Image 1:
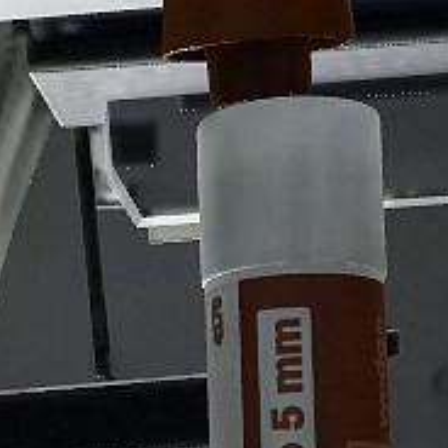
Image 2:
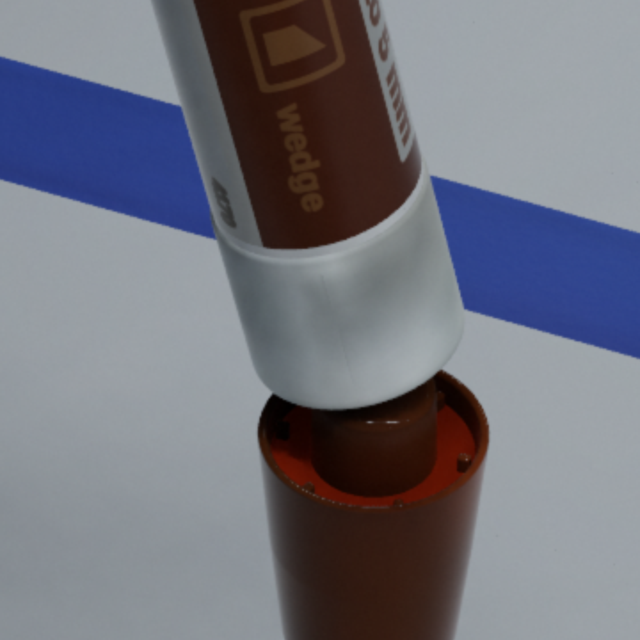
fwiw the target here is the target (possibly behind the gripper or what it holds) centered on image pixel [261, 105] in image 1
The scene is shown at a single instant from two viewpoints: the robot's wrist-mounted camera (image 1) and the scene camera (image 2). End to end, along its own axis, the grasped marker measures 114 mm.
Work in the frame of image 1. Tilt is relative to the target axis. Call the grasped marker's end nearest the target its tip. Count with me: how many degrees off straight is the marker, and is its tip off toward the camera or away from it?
12.9 degrees, away from the camera.
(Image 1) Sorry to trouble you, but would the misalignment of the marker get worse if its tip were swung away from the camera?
Yes
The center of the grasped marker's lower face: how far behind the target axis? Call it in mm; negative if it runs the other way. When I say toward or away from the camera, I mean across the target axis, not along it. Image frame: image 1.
-2.2
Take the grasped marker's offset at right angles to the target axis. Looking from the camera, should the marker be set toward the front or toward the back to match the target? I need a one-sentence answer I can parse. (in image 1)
It should be set toward the back.
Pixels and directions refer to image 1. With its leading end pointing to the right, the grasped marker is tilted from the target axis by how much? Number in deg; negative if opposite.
1.1
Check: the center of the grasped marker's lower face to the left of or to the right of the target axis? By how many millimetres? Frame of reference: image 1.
Right, 2.5 mm
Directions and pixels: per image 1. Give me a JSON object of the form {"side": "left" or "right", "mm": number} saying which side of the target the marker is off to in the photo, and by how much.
{"side": "right", "mm": 2.5}
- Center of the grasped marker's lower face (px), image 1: (287, 122)
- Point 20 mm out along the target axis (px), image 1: (272, 306)
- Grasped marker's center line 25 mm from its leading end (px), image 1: (296, 373)
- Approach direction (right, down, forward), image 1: [-0.07, -0.99, -0.13]
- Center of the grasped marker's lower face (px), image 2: (359, 339)
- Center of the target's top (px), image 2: (374, 383)
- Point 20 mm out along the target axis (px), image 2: (378, 198)
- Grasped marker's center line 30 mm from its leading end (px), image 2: (280, 51)
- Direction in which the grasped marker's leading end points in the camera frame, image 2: [0.16, 0.76, 0.63]
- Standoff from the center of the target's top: 2.1 mm
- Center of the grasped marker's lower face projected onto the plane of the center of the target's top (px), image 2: (358, 357)
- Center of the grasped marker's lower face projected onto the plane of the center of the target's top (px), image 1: (286, 101)
